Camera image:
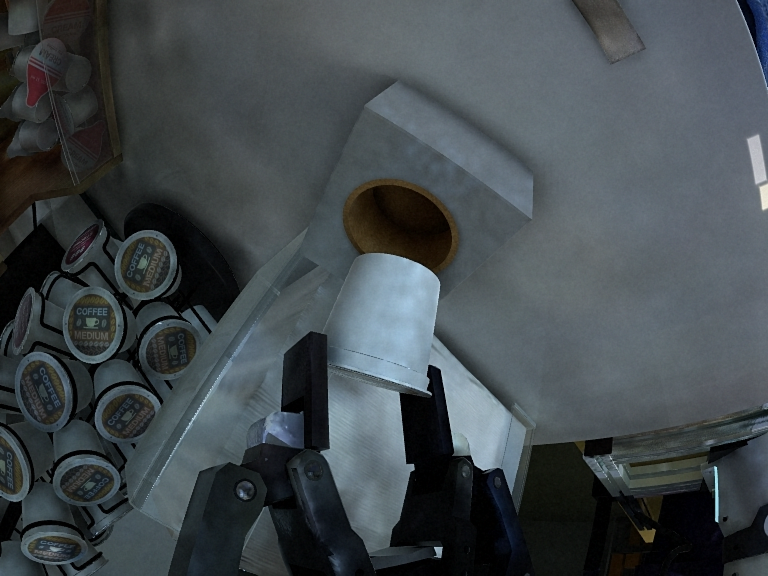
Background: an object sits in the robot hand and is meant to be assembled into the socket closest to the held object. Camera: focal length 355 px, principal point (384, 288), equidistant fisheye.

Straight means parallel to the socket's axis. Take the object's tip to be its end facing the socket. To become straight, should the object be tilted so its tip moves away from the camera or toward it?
It should be tilted so its tip moves away from the camera.

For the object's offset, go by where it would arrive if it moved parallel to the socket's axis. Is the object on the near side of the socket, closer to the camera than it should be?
No

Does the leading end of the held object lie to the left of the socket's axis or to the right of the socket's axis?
Right

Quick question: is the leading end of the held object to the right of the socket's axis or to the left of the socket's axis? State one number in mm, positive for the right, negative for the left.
6.9

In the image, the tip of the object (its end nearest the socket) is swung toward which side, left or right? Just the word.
left

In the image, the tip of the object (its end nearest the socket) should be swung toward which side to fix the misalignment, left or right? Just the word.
right

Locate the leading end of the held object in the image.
(396, 273)

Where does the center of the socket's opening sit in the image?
(398, 232)

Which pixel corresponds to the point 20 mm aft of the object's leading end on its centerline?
(383, 319)

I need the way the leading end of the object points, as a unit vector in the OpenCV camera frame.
[0.27, -0.91, 0.32]

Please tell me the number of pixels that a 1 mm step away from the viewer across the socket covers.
1.9

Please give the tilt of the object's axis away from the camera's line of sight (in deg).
68.5 degrees

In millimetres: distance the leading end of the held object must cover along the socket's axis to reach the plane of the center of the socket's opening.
7.5 mm

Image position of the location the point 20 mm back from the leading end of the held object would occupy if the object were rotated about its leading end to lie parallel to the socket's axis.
(379, 309)

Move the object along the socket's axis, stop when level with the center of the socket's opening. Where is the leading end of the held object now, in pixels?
(402, 261)

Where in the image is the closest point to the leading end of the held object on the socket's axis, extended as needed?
(392, 244)

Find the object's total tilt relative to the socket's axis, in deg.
21.9 degrees
